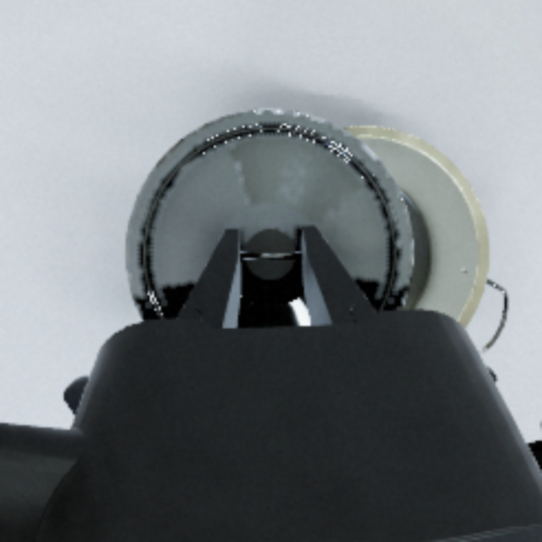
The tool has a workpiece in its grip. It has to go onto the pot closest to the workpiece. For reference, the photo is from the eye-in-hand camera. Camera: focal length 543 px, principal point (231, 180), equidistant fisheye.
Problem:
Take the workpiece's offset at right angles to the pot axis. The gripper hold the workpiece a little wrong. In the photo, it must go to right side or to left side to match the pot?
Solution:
Right side
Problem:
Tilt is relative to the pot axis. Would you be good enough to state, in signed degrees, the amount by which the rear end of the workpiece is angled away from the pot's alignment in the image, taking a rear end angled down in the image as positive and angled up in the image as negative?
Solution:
+3°
